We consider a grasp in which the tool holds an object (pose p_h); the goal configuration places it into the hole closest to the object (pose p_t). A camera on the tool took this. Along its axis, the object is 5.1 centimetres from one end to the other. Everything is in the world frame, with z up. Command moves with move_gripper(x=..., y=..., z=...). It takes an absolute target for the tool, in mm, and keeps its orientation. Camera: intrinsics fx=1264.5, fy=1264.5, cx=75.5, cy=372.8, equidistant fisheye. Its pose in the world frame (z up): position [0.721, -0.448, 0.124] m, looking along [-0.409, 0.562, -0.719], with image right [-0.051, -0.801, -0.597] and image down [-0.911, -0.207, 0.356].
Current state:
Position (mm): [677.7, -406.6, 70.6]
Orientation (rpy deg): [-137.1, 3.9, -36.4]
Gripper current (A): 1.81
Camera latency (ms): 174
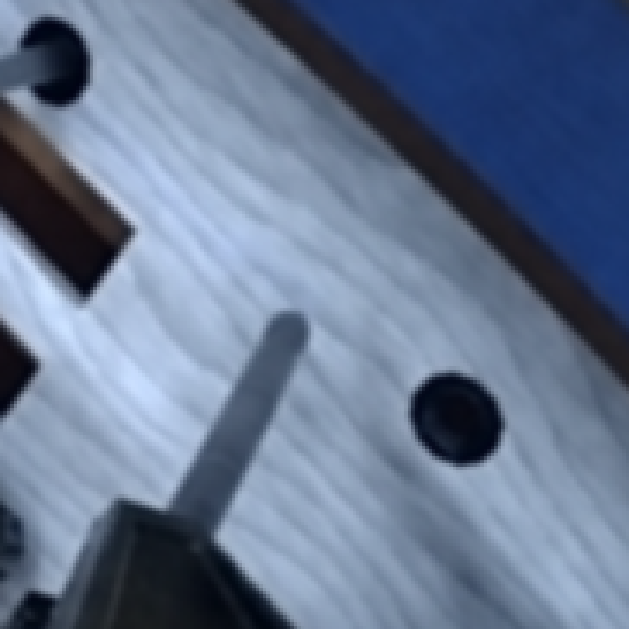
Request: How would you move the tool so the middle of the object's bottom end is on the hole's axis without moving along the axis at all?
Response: move_gripper(x=664.0, y=-417.4, z=70.6)
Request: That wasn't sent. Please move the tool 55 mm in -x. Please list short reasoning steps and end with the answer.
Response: Now at [677.7, -406.6, 70.6]
Move by [-55.0, 0.0, 0.0]
x: 677.7 - 55.0 = 622.7
y: -406.6 + 0.0 = -406.6
z: 70.6 + 0.0 = 70.6
Answer: move_gripper(x=622.7, y=-406.6, z=70.6)
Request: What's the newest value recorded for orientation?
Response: [-137.1, 3.9, -36.4]
